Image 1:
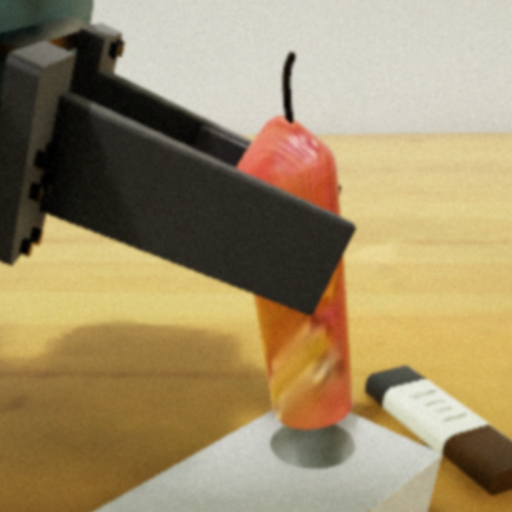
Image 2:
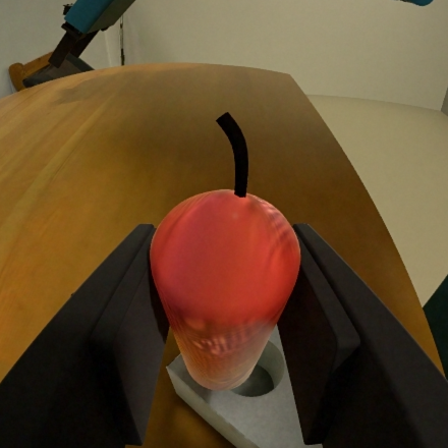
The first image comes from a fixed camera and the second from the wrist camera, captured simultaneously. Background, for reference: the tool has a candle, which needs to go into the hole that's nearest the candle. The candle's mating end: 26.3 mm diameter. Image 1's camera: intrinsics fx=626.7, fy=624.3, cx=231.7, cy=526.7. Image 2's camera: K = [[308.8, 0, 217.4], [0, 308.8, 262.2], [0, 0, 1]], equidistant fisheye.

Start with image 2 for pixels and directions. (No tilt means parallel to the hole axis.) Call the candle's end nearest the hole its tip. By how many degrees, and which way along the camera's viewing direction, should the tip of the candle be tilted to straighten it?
9.3° toward the camera

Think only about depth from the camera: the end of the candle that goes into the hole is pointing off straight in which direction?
Away from the camera

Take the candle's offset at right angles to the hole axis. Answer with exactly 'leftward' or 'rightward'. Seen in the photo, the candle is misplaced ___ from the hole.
leftward

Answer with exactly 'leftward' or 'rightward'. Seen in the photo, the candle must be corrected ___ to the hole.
rightward
